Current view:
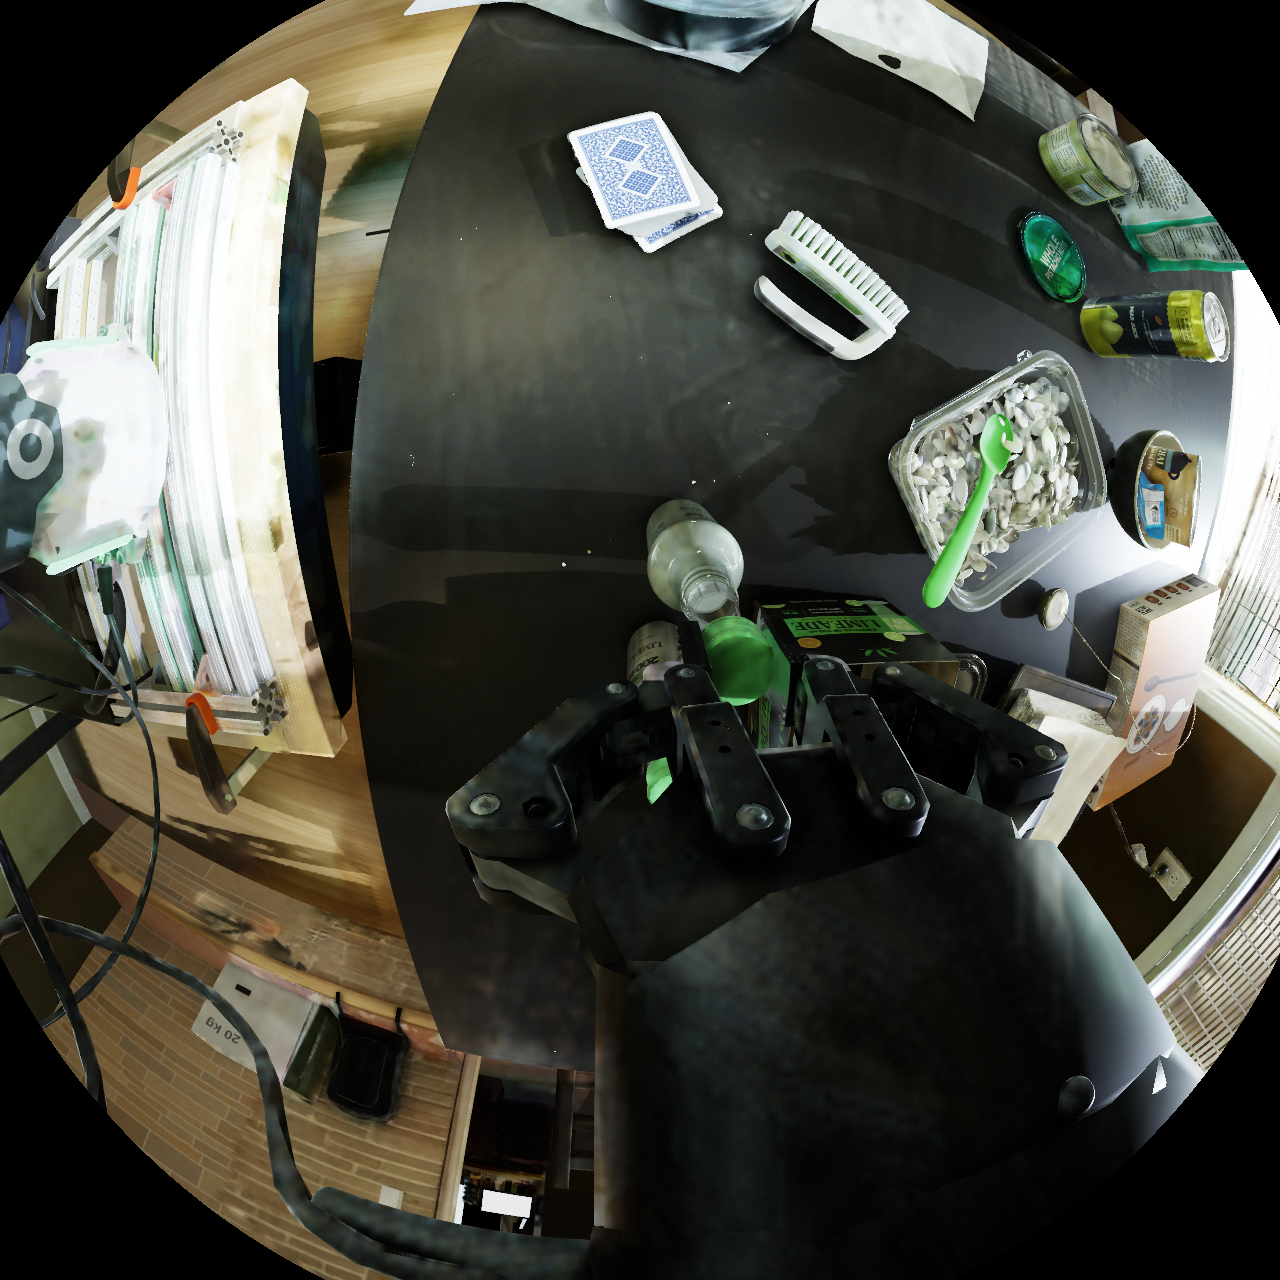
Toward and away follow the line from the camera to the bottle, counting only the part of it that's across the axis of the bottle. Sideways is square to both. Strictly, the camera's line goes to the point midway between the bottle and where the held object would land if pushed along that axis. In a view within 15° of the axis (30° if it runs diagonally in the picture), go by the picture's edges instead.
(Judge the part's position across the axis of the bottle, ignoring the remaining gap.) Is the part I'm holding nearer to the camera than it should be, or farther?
It's farther than it should be.
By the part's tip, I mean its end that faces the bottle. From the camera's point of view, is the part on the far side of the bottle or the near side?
The far side
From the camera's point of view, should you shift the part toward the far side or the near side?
The near side
